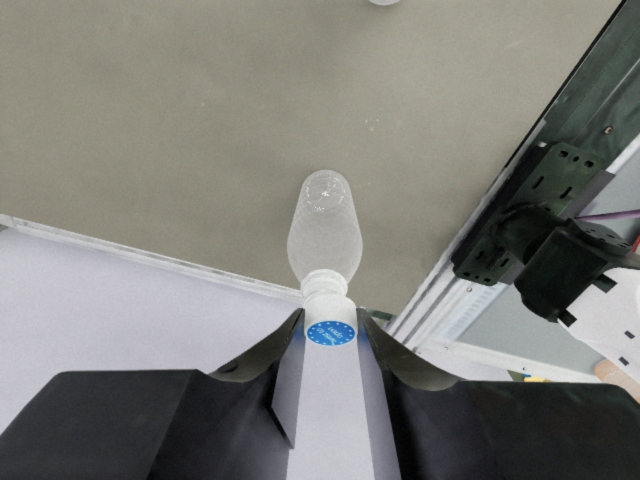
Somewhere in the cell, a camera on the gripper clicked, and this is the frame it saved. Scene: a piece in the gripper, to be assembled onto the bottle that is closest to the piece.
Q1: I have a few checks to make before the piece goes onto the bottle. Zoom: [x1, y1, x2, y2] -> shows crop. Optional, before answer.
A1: [280, 280, 380, 380]
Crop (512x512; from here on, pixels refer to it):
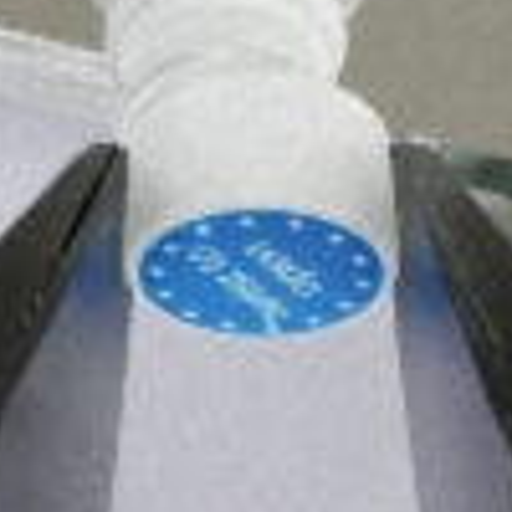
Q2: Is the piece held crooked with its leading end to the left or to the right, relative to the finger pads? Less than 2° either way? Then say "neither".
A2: neither
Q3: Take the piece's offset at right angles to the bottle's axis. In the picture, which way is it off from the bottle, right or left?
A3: right
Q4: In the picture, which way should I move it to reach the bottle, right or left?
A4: left
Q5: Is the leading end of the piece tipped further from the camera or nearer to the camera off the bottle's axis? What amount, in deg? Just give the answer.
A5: 9° nearer
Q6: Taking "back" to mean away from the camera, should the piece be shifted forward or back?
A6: back
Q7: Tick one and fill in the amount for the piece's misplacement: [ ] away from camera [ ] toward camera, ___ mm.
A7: Toward camera, 5.5 mm
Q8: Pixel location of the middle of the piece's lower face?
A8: (259, 152)
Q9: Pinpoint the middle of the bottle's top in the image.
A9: (222, 154)
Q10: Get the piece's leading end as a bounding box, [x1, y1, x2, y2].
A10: [128, 71, 391, 223]
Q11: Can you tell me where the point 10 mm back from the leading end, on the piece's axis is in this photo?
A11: (259, 230)
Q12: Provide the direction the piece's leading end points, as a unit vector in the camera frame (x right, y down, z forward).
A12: [0.02, -0.65, 0.76]
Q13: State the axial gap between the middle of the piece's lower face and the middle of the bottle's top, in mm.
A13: 4.7
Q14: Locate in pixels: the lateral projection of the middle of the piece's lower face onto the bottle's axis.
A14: (222, 184)
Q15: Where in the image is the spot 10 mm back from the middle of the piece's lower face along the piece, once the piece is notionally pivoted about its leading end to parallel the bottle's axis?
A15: (259, 221)
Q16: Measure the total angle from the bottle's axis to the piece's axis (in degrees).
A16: 9
